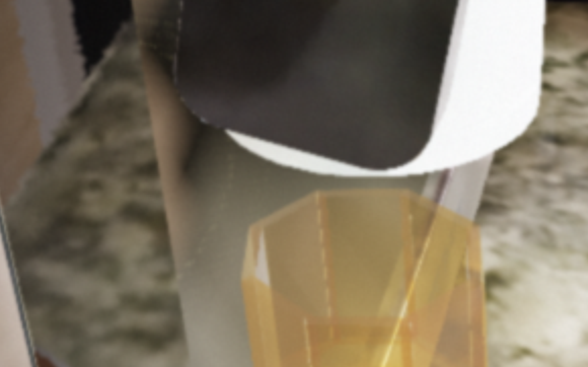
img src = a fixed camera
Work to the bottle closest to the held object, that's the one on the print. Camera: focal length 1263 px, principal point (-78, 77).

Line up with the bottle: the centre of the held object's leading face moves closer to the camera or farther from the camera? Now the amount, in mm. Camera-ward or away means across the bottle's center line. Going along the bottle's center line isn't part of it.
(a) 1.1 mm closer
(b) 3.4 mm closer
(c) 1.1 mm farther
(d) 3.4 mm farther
a
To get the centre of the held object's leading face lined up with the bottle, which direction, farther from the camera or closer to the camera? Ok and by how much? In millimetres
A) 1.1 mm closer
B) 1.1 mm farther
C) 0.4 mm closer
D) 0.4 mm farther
A
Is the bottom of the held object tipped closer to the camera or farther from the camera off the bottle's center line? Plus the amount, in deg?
0°
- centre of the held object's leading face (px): (370, 96)
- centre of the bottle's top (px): (359, 252)
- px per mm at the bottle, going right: 9.8
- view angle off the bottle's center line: 53°
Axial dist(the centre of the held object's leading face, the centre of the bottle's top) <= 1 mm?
no
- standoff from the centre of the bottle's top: 18.6 mm
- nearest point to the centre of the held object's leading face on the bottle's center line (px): (345, 103)
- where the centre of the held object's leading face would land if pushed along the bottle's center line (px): (382, 245)
